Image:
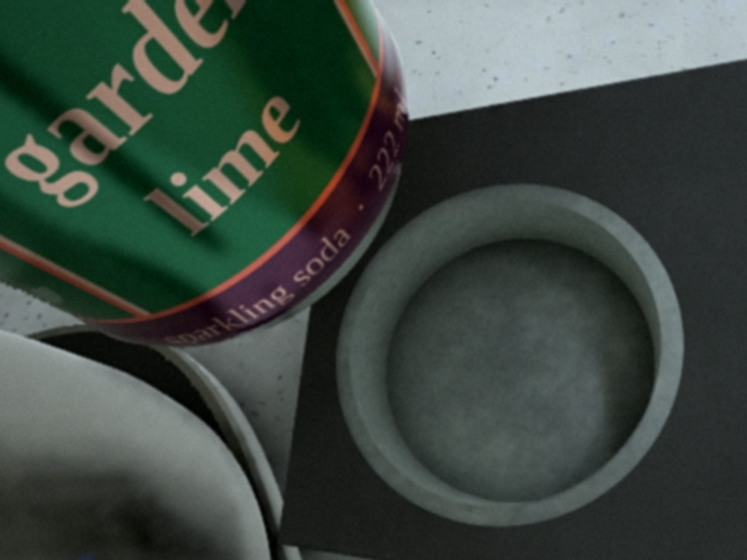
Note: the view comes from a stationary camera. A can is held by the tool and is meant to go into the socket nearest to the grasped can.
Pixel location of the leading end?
[251, 188]
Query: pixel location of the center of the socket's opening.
[488, 343]
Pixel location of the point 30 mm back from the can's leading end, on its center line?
[69, 10]
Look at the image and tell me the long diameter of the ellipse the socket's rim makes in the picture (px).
319 px
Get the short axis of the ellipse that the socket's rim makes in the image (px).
298 px
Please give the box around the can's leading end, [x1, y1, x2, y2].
[120, 54, 406, 345]
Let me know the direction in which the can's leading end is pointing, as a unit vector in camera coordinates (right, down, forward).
[0.31, 0.30, 0.90]
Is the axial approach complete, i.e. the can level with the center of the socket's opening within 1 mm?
No
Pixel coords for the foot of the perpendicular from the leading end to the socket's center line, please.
[421, 271]
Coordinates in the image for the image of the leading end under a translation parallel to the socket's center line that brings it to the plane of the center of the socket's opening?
[360, 275]
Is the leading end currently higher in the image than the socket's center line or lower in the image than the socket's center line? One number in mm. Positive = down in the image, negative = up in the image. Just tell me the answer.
-18.4
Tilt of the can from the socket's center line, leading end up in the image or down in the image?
Down
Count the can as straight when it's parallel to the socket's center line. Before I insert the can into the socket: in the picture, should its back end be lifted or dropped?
Dropped
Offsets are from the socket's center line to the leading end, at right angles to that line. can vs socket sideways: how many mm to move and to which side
28.6 mm, right
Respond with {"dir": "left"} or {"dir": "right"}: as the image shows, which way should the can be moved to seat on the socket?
{"dir": "right"}
